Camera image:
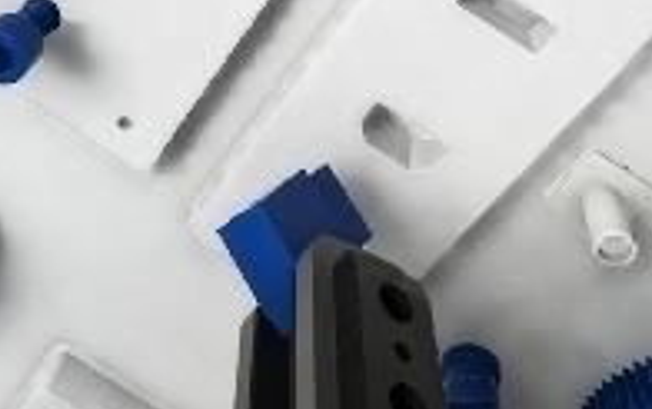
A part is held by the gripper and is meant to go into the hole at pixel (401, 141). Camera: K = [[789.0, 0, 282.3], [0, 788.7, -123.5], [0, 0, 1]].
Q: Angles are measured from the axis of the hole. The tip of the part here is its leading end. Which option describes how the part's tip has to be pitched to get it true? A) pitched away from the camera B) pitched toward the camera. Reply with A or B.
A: B
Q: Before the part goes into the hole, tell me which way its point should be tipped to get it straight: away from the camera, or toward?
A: Toward
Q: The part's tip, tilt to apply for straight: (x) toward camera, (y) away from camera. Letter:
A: x
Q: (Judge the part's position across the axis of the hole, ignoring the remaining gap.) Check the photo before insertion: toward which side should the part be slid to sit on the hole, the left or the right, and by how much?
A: The right, 12 mm
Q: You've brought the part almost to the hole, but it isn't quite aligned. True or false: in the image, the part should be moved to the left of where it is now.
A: False
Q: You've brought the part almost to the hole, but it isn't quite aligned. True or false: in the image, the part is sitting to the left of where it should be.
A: True
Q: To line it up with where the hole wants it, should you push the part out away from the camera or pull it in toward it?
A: Pull in
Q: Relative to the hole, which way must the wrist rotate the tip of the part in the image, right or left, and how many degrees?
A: Left, 21 degrees
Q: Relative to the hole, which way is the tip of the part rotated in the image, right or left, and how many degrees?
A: Right, 21 degrees
